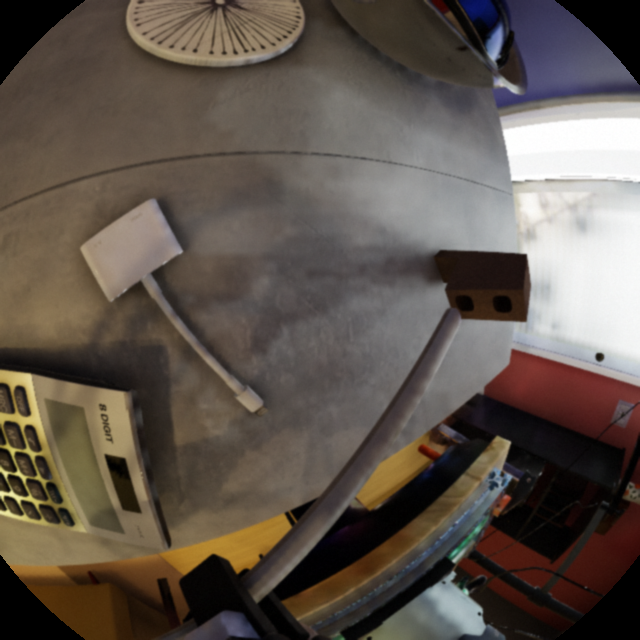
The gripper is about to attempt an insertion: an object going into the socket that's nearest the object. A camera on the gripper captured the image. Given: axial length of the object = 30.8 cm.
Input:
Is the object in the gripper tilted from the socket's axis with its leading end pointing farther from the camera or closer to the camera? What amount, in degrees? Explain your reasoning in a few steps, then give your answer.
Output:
Leading end at (454, 315)
50 mm back along its center line: (415, 381)
If it were straight, that would be at (419, 390)
The difference has a component of 5.6 px closer to the camera
At about 0.95 px/mm, that's 5.6 / 0.95 = 5.9 mm
Its rear end leans asin(5.9 / 50) = 7° that way, so its leading end points farther from the camera
Answer: Farther, 7°

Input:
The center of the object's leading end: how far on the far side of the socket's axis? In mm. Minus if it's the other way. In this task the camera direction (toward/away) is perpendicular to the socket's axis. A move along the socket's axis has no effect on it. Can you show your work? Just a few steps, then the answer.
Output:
Leading end at (454, 315), socket at (464, 303)
Gap along the axis ≈ 15.6 mm
Pushed straight in, it lands at (461, 296)
Its miss has a component of 5.0 px closer to the camera
Scale that way ≈ 1.18 px/mm
Offset = 5.0 / 1.18 = 4.2 mm
Answer: -4.2
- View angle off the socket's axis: 46°
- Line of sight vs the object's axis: 42°
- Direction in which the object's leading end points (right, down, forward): [0.64, -0.60, 0.49]
